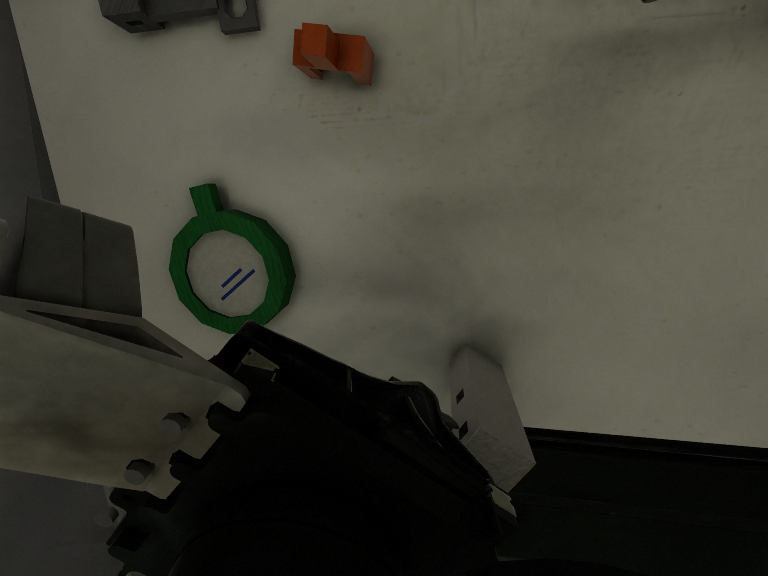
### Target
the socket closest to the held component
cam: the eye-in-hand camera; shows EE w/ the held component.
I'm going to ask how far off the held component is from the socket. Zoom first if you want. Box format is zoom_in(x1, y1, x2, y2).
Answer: zoom_in(420, 390, 520, 490)
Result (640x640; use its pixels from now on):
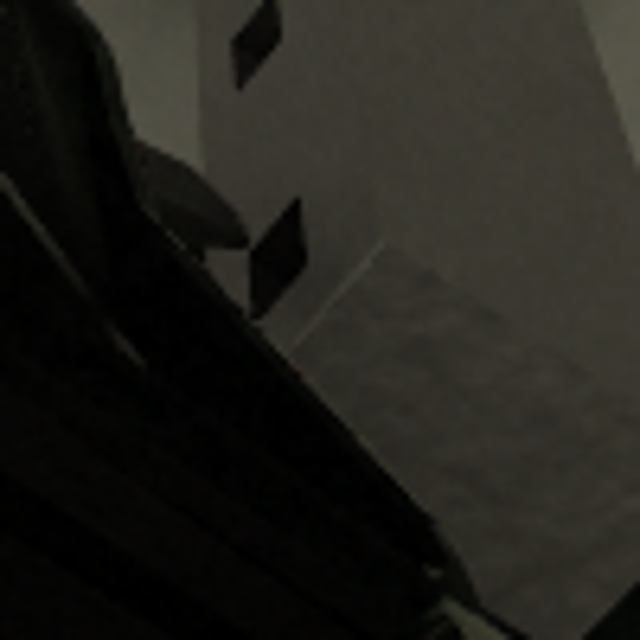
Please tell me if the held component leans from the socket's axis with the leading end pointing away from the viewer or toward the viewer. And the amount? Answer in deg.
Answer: 22 degrees away
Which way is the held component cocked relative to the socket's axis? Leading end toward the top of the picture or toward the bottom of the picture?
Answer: up
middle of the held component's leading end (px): [241, 232]
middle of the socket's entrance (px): [276, 260]
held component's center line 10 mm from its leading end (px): [166, 195]
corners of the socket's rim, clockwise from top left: [299, 192], [307, 265], [252, 329], [247, 254]
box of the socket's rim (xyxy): [247, 192, 307, 329]
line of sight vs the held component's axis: 47 degrees
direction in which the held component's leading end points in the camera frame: [0.77, 0.49, 0.40]
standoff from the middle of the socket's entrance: 5.1 mm
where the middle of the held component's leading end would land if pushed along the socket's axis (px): [288, 262]
